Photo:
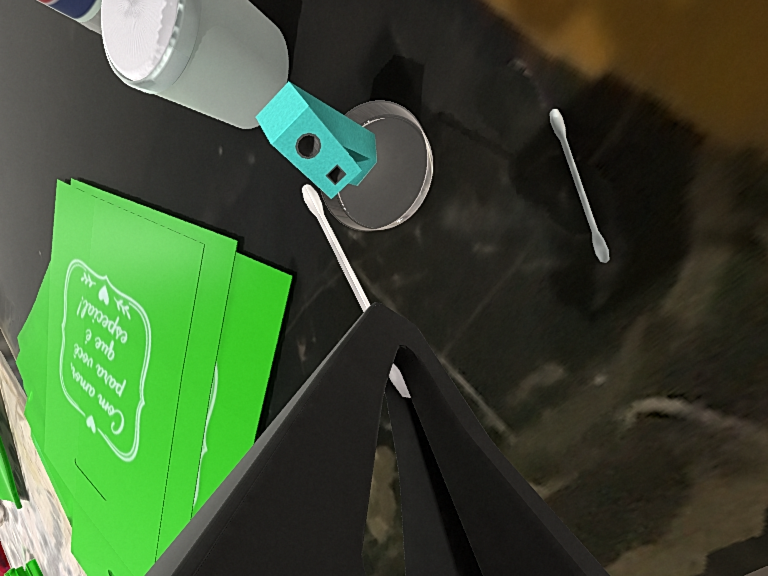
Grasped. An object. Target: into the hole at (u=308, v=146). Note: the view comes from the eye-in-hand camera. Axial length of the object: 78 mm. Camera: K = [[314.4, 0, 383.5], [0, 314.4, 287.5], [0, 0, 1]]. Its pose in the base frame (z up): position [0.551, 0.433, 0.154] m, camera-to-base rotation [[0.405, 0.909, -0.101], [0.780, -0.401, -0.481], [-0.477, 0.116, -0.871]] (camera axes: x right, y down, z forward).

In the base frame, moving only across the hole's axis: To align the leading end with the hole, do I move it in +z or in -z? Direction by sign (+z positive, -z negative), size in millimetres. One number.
-7.6

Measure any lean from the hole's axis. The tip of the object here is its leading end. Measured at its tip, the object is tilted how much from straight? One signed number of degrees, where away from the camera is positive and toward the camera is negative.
-2°

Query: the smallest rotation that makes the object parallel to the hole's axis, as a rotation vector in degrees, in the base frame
[-1, -1, 4]

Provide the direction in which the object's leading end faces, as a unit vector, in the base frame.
[-0.91, -0.27, -0.32]

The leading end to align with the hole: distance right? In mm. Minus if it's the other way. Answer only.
9.0

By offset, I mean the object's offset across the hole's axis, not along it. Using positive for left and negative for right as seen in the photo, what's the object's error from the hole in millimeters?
+9.0 mm

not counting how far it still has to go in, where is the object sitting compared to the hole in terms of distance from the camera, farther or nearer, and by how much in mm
nearer, 4.3 mm

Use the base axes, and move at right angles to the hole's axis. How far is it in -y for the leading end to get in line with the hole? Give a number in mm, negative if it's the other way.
-6.4

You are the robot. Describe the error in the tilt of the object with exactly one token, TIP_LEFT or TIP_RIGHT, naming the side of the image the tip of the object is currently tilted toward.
TIP_RIGHT

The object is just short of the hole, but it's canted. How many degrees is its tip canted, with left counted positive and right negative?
-3°

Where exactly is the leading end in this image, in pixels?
(305, 186)

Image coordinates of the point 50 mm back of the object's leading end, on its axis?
(362, 298)

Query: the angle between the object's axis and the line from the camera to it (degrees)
38 deg

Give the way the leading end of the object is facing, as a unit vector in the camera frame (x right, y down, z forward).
[-0.42, -0.76, 0.50]

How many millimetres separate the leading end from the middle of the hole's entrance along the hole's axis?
26.4 mm

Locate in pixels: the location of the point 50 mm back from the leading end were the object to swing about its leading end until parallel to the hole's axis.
(368, 290)

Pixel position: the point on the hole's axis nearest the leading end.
(333, 181)

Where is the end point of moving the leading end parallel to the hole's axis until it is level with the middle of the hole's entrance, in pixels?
(283, 149)

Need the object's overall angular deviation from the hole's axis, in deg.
4 deg
